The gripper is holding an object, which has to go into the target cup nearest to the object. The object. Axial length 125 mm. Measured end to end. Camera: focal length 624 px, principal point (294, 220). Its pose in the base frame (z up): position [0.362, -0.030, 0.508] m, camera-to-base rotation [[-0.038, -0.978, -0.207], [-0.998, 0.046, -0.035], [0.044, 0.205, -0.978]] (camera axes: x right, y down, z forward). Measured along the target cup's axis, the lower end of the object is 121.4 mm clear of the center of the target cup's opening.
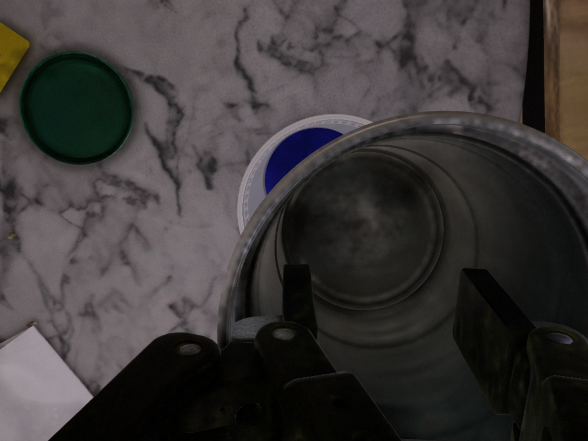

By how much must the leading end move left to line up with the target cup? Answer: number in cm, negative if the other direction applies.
-0.07
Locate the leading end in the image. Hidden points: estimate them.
(364, 230)
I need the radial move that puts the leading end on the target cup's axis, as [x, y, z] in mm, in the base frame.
[-16.0, -0.1, 0.0]
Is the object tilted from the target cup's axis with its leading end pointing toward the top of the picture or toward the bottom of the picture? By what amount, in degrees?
Down, 1.3 deg
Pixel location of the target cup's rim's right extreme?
(424, 211)
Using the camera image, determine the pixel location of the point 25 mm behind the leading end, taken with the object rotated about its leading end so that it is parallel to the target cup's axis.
(374, 245)
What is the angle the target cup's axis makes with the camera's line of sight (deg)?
12.7 deg
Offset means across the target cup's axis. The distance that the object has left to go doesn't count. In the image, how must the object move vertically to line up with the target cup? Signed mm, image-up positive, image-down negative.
-15.9 mm
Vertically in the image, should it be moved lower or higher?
Lower
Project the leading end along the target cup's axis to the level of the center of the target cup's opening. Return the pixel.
(332, 185)
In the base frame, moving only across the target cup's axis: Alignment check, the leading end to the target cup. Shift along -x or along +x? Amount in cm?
-x, 1.60 cm
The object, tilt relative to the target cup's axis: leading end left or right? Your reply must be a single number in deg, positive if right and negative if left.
0.8
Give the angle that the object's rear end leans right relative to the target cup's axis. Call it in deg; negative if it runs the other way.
-0.8
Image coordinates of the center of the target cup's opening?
(333, 211)
